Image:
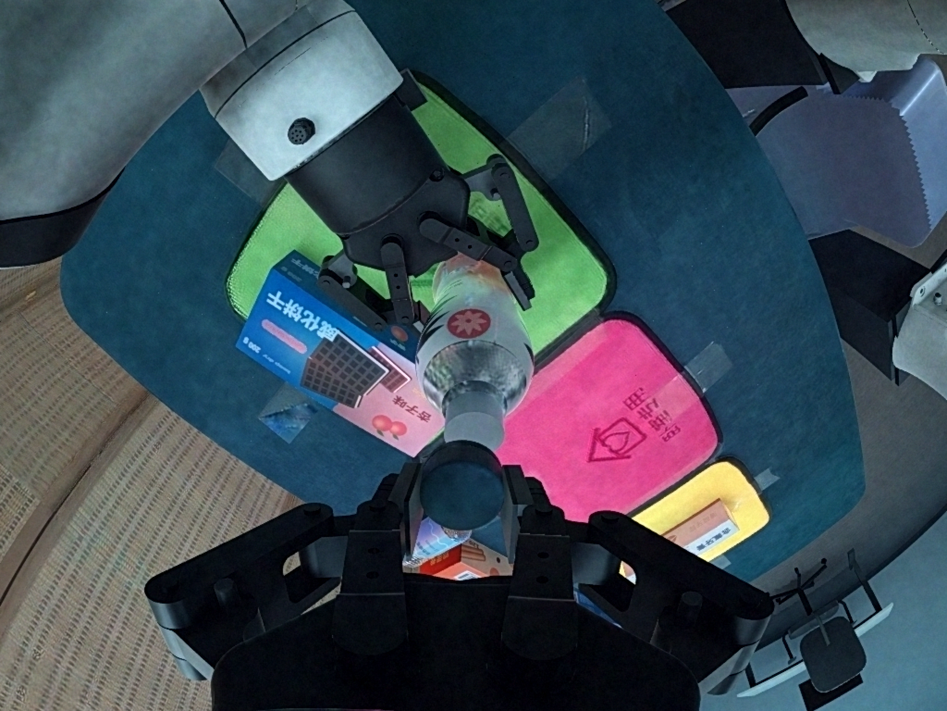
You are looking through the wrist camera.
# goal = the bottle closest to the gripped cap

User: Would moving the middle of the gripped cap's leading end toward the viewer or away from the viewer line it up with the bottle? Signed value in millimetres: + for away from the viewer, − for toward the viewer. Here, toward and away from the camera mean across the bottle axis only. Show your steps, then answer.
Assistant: Leading end at [462, 475], bottle at [474, 435]
Gap along the axis ≈ 24.4 mm
Pushed straight on, it lands at [464, 434]
Its miss has a component of 0.9 px toward the viewer
Scale that way ≈ 1.7 px/mm
Offset = 0.9 / 1.7 = 0.5 mm
=> 0.5
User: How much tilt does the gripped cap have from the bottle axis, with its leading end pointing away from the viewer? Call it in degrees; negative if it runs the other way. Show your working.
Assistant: If it were straight, the gripped cap would be seen about 47° from end-on
It's seen about 30° from end-on
Its tail end leans 47 - 30 = 17° toward the viewer, so its leading end points away from the viewer
=> 17
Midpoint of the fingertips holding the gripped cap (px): [462, 493]
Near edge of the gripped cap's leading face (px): [463, 439]
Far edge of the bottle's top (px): [473, 457]
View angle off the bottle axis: 41°
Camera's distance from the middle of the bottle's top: 18.2 cm
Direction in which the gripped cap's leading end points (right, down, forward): [-0.01, -0.24, 0.97]
